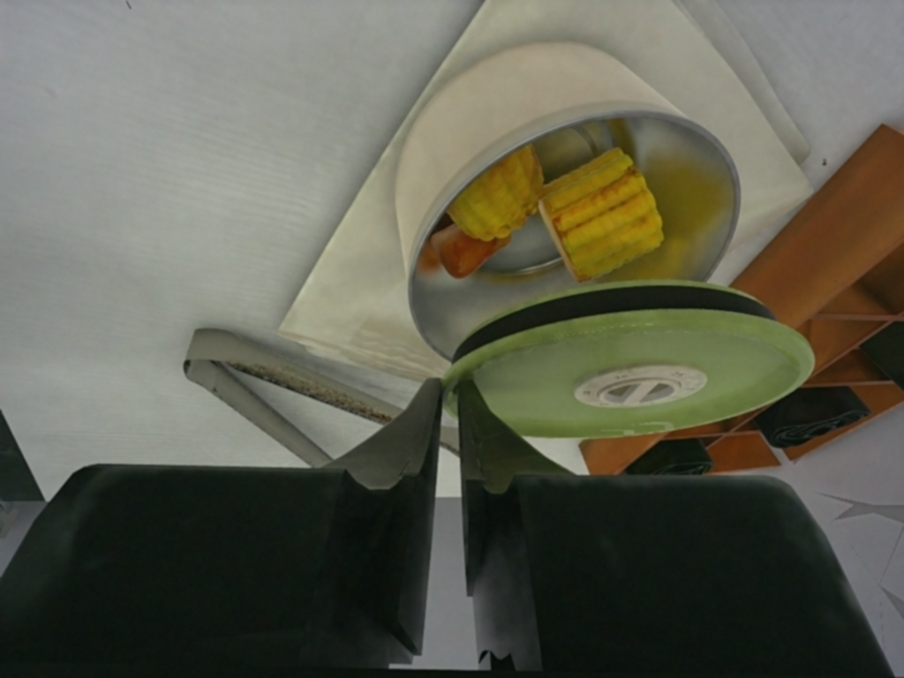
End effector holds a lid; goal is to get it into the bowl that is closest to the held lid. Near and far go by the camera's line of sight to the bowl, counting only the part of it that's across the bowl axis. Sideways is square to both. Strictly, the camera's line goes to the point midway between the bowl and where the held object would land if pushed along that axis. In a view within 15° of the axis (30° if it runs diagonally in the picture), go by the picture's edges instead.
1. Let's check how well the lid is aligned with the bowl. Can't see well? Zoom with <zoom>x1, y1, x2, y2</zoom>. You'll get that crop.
<zoom>290, 20, 850, 580</zoom>
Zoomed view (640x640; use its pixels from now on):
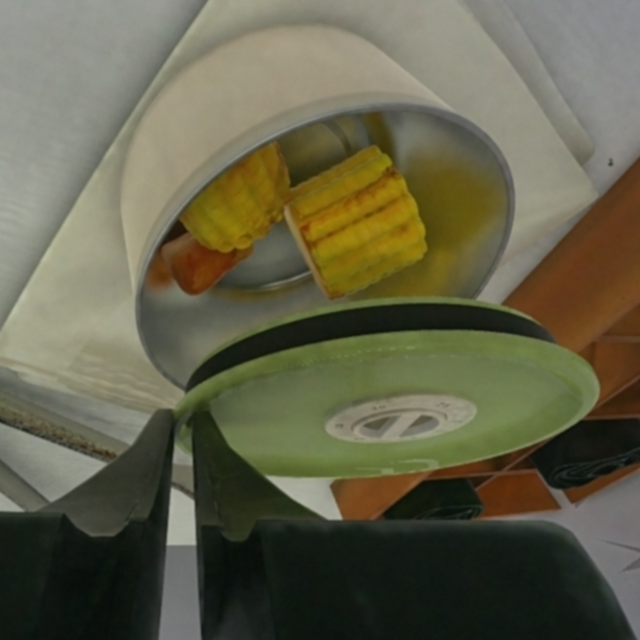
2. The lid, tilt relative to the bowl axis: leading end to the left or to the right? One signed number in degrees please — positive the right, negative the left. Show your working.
Leading end at [351, 388]
10 mm back along its center line: [356, 418]
If it were straight, that would be at [364, 414]
The difference has a component of 9.0 px to the left
At about 3.33 px/mm, that's 9.0 / 3.33 = 2.7 mm
Its tail end leans asin(2.7 / 10) = 16° that way, so its leading end points to the right
Final answer: 16
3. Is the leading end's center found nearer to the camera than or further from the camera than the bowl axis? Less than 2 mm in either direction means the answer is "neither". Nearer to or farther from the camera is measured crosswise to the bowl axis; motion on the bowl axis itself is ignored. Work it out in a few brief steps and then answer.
Leading end at [351, 388], bowl at [319, 298]
Gap along the axis ≈ 20.2 mm
Pushed straight in, it lands at [329, 342]
Its miss has a component of 44.0 px further from the camera
Scale that way ≈ 1.85 px/mm
Offset = 44.0 / 1.85 = 23.8 mm
Final answer: further
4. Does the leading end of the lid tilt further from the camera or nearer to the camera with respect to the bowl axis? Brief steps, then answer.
Leading end at [351, 388]
10 mm back along its center line: [356, 418]
If it were straight, that would be at [364, 414]
The difference has a component of 1.6 px further from the camera
At about 1.47 px/mm, that's 1.6 / 1.47 = 1.1 mm
Its tail end leans asin(1.1 / 10) = 6° that way, so its leading end points nearer to the camera
Final answer: nearer
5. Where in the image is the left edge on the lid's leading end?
[203, 413]
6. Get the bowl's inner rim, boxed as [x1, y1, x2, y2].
[141, 112, 506, 403]
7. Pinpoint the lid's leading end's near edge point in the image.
[302, 311]
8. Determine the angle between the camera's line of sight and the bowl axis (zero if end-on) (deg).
50
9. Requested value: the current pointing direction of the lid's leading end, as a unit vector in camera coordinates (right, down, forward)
[0.01, -0.90, 0.44]
